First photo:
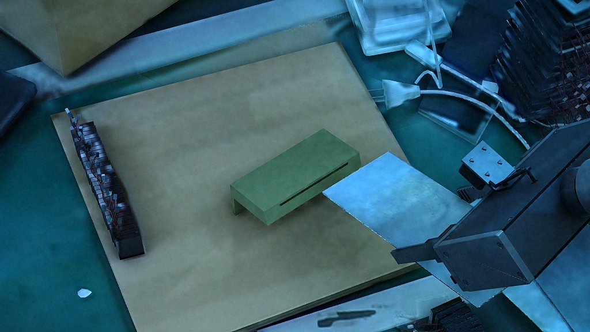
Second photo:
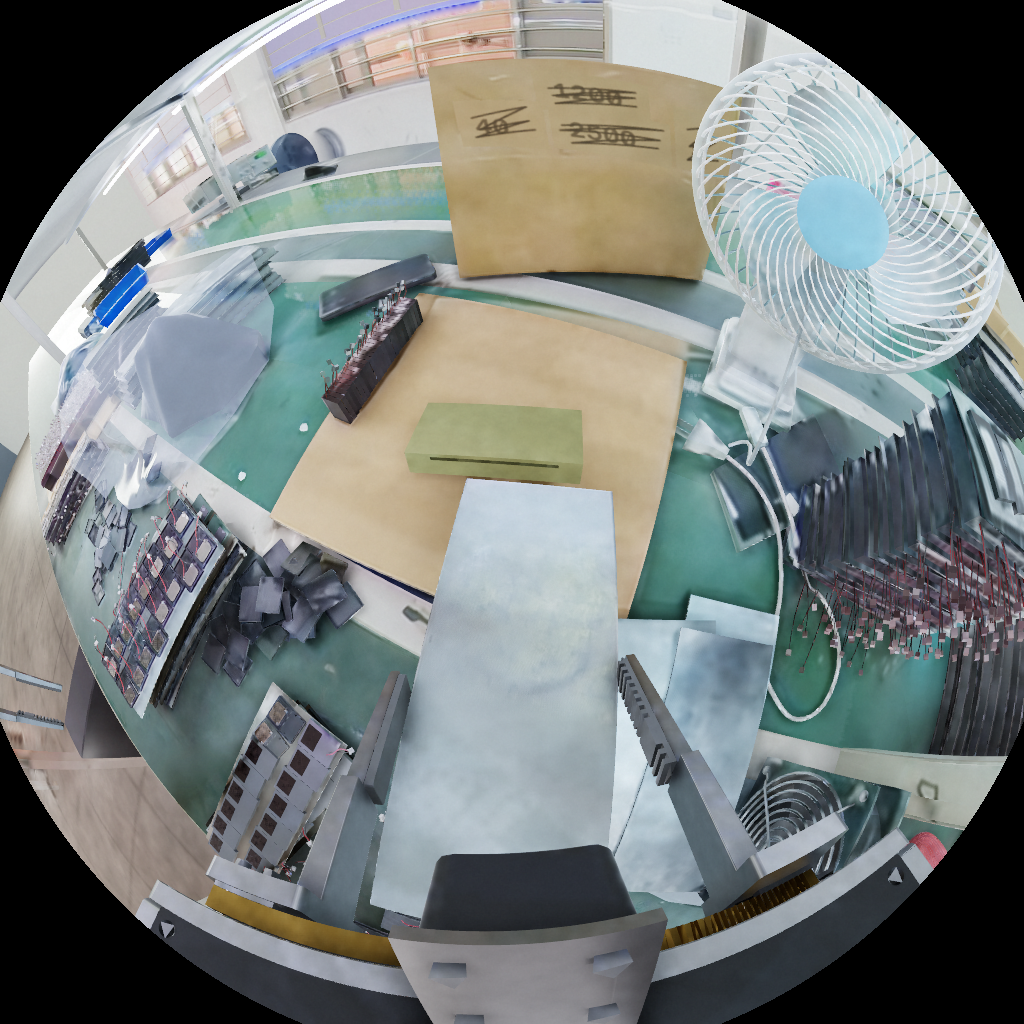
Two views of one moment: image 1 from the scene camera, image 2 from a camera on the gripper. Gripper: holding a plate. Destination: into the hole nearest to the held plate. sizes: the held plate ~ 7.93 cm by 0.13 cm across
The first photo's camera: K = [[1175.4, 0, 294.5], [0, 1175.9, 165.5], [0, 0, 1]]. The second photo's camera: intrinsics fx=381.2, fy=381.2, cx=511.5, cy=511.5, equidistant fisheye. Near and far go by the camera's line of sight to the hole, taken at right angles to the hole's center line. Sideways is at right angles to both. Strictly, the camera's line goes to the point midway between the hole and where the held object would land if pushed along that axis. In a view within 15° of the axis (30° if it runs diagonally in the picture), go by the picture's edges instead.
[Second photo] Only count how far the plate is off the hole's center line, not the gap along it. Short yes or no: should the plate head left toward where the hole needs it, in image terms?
Yes

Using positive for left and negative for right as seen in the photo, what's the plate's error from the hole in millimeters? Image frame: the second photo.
-28.4 mm

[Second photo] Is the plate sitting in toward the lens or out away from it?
in

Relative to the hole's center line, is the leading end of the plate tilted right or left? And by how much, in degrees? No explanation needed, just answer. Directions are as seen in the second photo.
right, 0.4 deg

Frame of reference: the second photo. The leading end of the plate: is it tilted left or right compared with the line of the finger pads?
right

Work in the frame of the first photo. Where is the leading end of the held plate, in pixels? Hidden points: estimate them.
(355, 171)

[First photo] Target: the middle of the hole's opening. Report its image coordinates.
(314, 184)

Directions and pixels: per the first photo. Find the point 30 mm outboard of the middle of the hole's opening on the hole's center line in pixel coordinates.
(334, 198)

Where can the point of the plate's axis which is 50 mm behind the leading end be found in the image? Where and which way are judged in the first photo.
(390, 195)

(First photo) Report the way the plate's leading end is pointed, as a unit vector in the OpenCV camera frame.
[-0.58, -0.42, 0.70]

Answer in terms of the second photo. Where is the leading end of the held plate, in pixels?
(539, 485)

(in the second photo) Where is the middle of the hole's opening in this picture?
(492, 462)

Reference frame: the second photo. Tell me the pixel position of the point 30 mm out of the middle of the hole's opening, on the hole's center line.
(484, 498)

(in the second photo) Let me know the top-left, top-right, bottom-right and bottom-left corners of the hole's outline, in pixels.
(429, 457), (558, 465), (558, 468), (430, 459)

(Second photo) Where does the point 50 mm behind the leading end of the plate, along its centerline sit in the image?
(530, 564)

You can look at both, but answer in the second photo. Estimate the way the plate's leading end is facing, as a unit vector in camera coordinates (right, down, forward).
[0.12, -0.76, 0.64]

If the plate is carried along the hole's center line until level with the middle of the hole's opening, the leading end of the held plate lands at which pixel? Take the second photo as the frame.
(542, 451)

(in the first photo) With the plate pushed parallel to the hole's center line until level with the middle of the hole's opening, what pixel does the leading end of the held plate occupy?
(337, 159)
